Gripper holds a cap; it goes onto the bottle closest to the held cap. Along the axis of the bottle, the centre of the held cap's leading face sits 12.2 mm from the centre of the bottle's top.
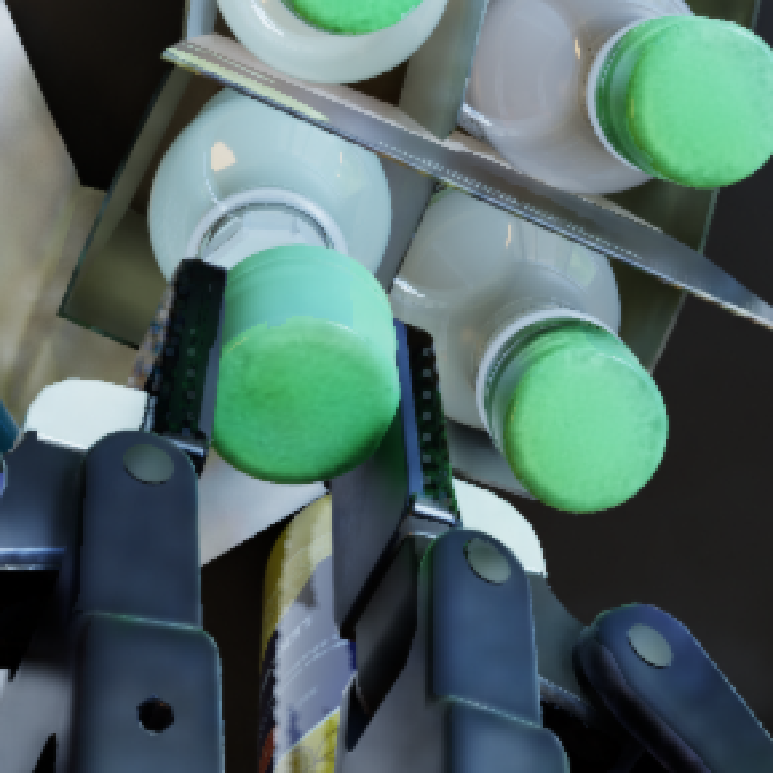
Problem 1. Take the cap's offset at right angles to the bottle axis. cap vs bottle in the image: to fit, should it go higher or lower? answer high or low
high
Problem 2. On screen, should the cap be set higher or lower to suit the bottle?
higher
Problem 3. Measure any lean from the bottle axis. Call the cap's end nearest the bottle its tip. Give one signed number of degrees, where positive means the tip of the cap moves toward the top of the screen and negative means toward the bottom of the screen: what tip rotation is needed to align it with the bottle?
-17
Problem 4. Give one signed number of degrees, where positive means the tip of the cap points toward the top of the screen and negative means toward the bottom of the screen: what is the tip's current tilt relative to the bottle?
17
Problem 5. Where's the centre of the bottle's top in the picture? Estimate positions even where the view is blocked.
x=264, y=296
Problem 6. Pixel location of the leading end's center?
x=296, y=328
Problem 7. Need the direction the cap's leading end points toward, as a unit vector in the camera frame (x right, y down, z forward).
[-0.10, -0.35, 0.93]
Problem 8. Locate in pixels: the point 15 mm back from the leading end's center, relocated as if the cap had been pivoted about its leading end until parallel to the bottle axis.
x=297, y=360
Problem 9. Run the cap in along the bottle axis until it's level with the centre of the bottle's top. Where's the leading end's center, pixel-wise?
x=296, y=305
